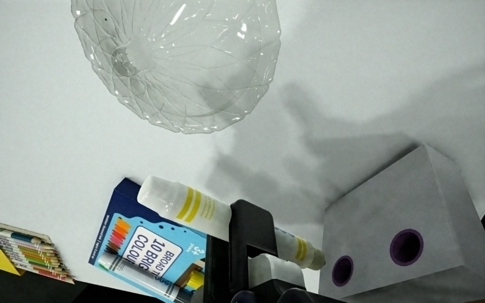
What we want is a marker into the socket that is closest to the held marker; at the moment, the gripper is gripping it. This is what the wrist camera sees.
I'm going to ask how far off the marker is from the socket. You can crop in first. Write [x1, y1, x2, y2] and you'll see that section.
[260, 183, 380, 303]
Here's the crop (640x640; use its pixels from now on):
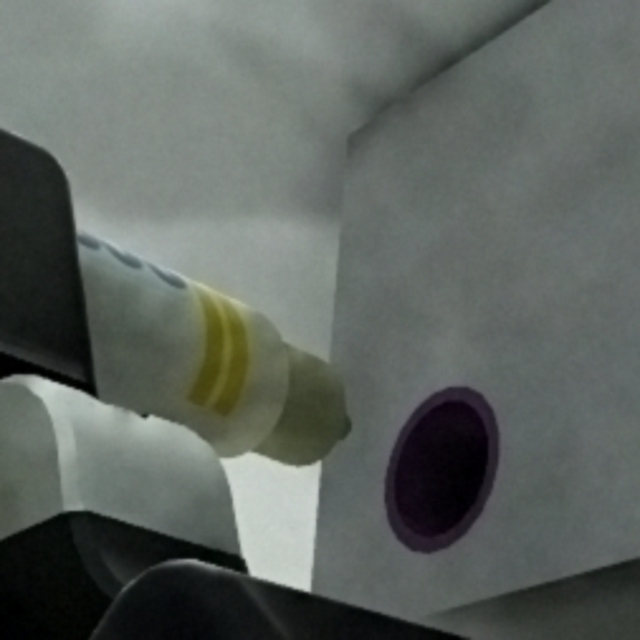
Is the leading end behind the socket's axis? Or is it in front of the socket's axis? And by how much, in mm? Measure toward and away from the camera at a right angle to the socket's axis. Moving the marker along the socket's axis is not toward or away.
in front, 0.6 mm
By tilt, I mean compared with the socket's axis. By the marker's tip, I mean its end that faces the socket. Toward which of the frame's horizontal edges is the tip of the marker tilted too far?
Toward the top edge
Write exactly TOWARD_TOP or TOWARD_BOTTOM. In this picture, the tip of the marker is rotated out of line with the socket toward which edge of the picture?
TOWARD_TOP
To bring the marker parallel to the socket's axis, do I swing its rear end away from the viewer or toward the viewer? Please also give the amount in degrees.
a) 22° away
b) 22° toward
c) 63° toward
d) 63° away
a
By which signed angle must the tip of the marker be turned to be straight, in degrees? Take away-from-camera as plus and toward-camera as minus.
-22°
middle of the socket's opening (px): [439, 467]
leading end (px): [344, 427]
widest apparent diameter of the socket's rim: 140 px
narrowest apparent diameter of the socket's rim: 87 px
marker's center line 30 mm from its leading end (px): [158, 350]
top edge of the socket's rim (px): [466, 402]
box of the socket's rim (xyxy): [394, 400, 488, 536]
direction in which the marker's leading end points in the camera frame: [0.75, 0.46, 0.47]
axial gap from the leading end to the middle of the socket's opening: 12.4 mm
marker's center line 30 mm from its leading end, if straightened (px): [110, 298]
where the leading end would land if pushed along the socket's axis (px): [438, 479]
